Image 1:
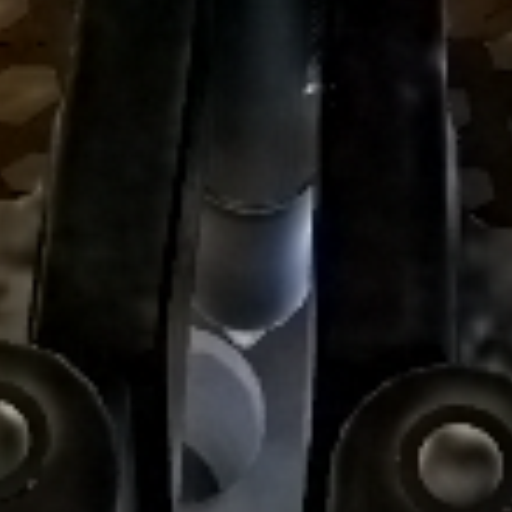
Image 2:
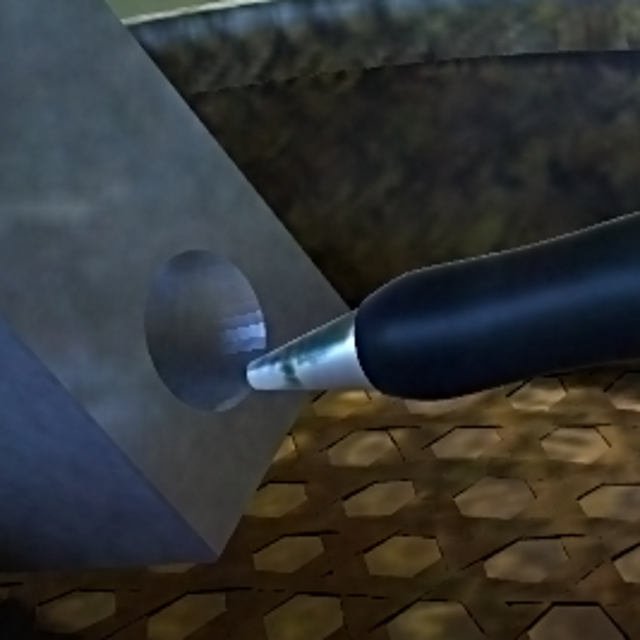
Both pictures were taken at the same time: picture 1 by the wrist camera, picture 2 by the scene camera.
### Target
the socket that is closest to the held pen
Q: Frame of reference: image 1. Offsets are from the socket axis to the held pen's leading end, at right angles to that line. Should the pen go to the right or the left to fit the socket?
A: It should go to the left.
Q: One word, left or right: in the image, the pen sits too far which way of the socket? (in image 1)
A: right
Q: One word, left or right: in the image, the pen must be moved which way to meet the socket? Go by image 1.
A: left
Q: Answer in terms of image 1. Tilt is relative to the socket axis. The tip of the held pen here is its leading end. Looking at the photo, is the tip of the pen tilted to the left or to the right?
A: To the right.
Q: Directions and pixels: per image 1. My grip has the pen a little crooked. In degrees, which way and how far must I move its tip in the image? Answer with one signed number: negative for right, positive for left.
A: 5°
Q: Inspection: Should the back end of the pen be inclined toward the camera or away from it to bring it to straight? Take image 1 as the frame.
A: The back end should be inclined 3° away from the camera.
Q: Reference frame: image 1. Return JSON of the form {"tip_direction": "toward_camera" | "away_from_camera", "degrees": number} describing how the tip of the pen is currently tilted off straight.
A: {"tip_direction": "away_from_camera", "degrees": 3}
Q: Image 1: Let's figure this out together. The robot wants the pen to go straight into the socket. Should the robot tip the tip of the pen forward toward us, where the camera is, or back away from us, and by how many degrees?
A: Forward toward us, 3 degrees.
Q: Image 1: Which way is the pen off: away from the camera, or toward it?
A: away
